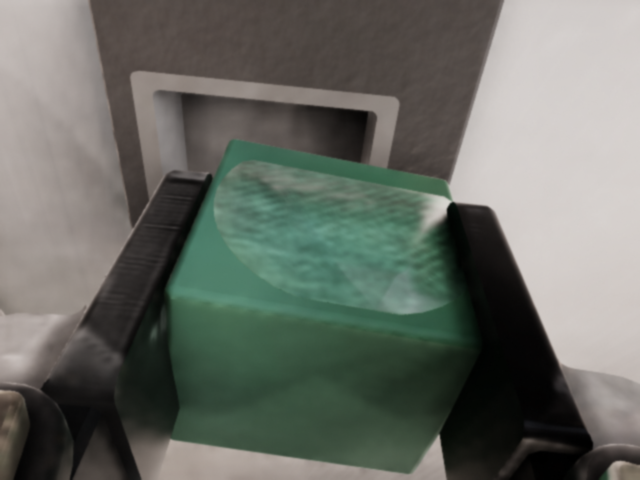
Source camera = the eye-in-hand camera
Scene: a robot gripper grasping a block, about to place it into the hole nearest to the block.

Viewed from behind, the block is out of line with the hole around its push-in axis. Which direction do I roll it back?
Counterclockwise
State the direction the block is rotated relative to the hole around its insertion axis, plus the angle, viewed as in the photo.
clockwise, 5.7°
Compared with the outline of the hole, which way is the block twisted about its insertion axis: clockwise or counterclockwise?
It's twisted clockwise.
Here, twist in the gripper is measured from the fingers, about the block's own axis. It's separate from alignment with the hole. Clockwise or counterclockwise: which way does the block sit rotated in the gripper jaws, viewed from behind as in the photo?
Clockwise
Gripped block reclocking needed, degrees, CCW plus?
+5.3°
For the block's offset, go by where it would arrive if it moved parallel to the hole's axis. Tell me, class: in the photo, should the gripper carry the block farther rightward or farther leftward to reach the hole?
It should carry it farther leftward.
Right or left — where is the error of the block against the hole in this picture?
Right
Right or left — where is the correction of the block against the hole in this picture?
Left
